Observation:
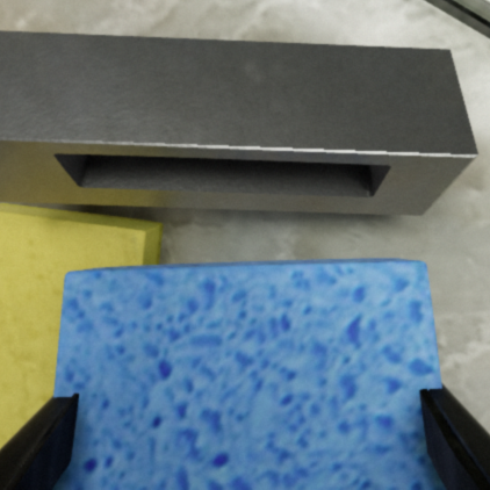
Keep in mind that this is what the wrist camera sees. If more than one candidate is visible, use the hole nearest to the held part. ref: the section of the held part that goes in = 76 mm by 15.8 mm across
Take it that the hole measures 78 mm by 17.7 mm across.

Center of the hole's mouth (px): (225, 176)
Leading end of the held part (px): (248, 261)
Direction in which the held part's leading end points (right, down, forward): [-0.03, -0.97, 0.25]
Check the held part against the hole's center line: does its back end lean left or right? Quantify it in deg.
4 degrees right
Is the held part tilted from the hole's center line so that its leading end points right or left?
Left
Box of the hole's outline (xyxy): [51, 152, 392, 197]
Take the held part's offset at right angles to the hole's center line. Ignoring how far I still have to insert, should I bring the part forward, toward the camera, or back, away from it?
I should bring it forward.
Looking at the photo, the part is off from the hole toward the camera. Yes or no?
No
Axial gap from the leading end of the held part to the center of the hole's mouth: 20 mm
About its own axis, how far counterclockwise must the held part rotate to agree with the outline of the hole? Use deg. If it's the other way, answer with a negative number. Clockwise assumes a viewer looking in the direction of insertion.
0
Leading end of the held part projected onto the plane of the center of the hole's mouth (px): (252, 180)
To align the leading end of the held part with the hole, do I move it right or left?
Left
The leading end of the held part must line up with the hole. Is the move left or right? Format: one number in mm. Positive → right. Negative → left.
-7
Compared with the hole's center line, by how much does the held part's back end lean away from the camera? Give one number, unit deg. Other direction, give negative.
16
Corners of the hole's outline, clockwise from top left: (51, 152), (392, 164), (373, 197), (78, 187)
